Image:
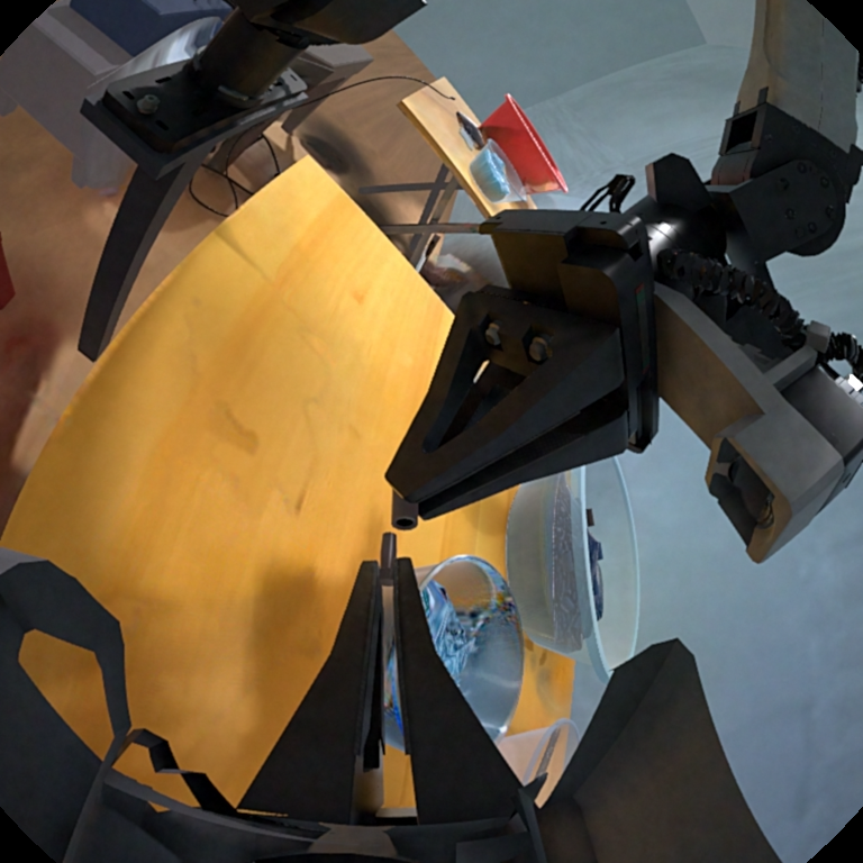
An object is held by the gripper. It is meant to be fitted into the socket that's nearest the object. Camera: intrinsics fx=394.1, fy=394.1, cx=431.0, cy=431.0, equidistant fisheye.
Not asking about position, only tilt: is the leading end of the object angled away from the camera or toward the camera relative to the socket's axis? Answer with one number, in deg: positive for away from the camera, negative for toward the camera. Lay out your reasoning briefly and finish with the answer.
If it were straight, the object would be seen about 59° from end-on
It's seen about 63° from end-on
Its tail end leans 63 - 59 = 4° away from the camera, so its leading end points toward the camera
=> -4

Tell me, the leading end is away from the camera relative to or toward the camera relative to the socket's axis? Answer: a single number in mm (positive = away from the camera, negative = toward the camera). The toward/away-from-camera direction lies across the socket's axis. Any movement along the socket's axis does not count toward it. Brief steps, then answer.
Leading end at (389, 535), socket at (404, 523)
Gap along the axis ≈ 3.2 mm
Pushed straight in, it lands at (389, 526)
Its miss has a component of 3.6 px away from the camera
Scale that way ≈ 1.7 px/mm
Offset = 3.6 / 1.7 = 2.1 mm
=> 2.1

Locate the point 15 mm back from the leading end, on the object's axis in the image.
(387, 579)

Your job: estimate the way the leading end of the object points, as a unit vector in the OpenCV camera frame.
[-0.01, -0.74, 0.67]

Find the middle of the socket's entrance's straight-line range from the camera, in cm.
12.4 cm

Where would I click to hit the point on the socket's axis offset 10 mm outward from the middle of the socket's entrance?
(403, 551)

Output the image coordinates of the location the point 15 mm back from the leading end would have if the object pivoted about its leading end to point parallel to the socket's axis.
(387, 578)

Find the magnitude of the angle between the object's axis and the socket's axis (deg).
4°
